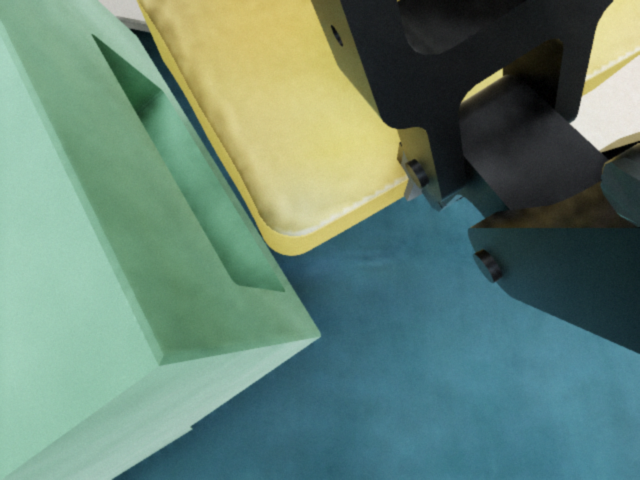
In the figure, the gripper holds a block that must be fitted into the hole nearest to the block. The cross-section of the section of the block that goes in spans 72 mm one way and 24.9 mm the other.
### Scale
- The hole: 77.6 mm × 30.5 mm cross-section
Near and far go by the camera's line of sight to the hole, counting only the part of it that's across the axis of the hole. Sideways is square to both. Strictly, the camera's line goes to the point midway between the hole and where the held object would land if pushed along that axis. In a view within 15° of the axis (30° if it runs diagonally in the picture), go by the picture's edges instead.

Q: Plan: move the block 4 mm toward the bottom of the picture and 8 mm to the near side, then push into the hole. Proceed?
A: Not yet. That move goes the wrong way. Tilt the block's rear end 12° toward the top of the picture and 14° to the near side, pivoting on its leading end. Roll it 10° clockwise, as seen from its rear end. Shift the block 4 mm toward the bottom of the picture and 8 mm to the far side. Then push it straight in.
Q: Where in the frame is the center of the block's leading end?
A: (204, 130)
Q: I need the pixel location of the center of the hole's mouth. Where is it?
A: (190, 165)
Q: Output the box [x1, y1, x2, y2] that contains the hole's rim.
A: [89, 31, 286, 292]
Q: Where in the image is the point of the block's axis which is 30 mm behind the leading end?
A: (313, 78)
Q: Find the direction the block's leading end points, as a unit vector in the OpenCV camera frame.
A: [-0.86, 0.48, -0.18]
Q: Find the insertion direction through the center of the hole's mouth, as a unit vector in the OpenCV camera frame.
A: [-0.80, 0.58, 0.12]
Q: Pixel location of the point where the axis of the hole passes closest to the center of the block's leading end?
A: (220, 141)
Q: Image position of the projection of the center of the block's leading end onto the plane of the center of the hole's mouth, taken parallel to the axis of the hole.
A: (172, 156)
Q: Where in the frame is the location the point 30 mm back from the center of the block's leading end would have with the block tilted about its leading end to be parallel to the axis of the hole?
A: (305, 50)
